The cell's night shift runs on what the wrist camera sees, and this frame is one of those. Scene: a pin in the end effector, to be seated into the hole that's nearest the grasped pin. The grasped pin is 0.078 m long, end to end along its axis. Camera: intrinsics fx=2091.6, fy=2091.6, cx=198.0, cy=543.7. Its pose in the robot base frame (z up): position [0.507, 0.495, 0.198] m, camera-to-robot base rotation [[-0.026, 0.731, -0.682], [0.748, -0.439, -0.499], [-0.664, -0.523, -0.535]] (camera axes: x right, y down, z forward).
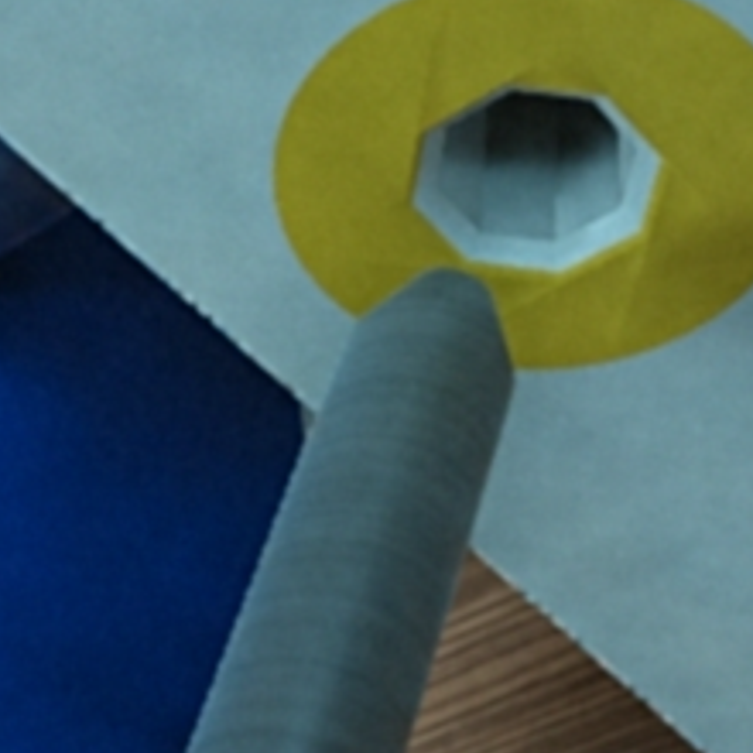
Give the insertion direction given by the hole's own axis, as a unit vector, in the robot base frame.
[-0.99, 0.11, 0.00]

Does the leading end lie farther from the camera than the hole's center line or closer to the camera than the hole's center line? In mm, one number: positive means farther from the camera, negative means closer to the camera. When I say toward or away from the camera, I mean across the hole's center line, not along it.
-0.9

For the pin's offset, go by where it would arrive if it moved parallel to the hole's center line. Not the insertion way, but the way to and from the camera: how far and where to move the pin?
0.9 mm farther from the camera

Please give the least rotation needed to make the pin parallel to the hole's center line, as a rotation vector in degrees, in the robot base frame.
[1, 9, 7]

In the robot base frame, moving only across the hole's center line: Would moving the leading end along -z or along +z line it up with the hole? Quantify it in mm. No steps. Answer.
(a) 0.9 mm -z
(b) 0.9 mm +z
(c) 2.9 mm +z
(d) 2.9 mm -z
d

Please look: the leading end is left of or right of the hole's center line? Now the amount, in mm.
3.7 mm left

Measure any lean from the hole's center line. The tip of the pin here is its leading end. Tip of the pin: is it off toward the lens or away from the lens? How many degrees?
Away from the lens, 3.3°

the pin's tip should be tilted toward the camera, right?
yes

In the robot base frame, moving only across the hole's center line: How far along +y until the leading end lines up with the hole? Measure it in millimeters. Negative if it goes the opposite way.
2.4

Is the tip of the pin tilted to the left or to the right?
The tip is tilted to the right.
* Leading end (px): (452, 298)
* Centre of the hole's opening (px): (533, 188)
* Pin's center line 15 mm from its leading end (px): (374, 528)
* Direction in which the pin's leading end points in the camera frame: [0.30, -0.72, 0.63]
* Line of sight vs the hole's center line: 41.3°
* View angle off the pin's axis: 42.5°
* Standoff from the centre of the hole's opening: 8.7 mm
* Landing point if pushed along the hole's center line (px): (458, 174)
